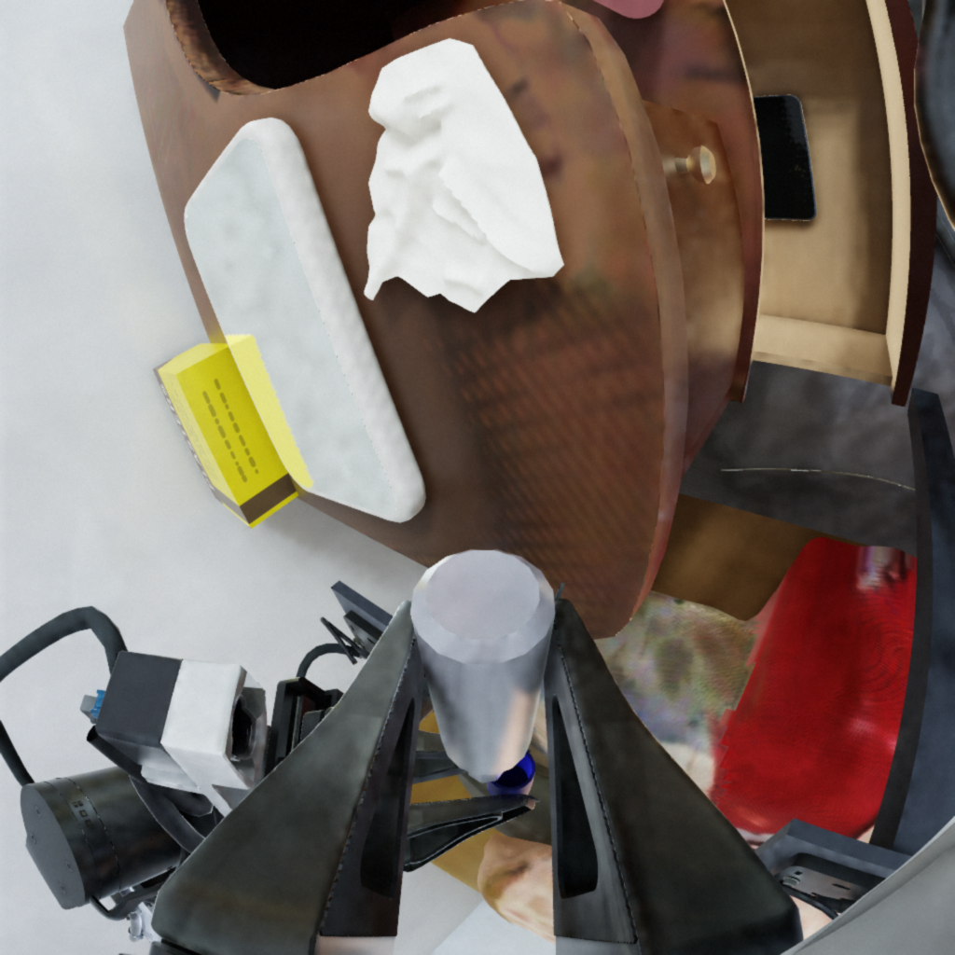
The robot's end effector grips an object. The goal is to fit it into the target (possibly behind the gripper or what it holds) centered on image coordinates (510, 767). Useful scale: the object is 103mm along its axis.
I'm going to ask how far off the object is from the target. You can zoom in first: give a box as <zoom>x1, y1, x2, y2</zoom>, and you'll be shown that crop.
<zoom>410, 670, 560, 820</zoom>
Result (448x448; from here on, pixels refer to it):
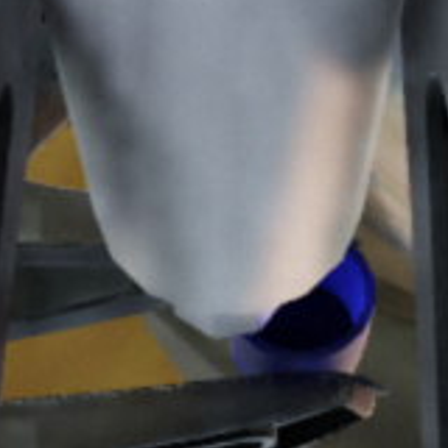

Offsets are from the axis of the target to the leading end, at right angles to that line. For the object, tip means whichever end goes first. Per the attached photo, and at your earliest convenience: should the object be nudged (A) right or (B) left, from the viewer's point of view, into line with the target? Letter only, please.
A

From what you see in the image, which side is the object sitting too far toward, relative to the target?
The left

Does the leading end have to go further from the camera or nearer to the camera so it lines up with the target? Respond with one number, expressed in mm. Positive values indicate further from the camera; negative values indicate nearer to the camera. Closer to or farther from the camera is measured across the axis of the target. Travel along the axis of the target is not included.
0.9

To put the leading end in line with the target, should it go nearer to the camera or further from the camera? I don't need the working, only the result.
Further

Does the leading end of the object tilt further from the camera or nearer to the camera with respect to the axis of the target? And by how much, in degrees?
0°
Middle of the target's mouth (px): (301, 293)
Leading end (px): (226, 285)
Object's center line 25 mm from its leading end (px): (224, 217)
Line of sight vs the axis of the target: 17°
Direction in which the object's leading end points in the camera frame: [0.02, 0.77, 0.63]
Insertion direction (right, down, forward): [0.03, 0.78, 0.63]
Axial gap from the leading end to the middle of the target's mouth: 5.4 mm
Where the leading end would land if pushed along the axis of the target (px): (226, 298)
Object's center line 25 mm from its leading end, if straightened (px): (223, 216)
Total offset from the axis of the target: 8.8 mm
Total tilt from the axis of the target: 0°
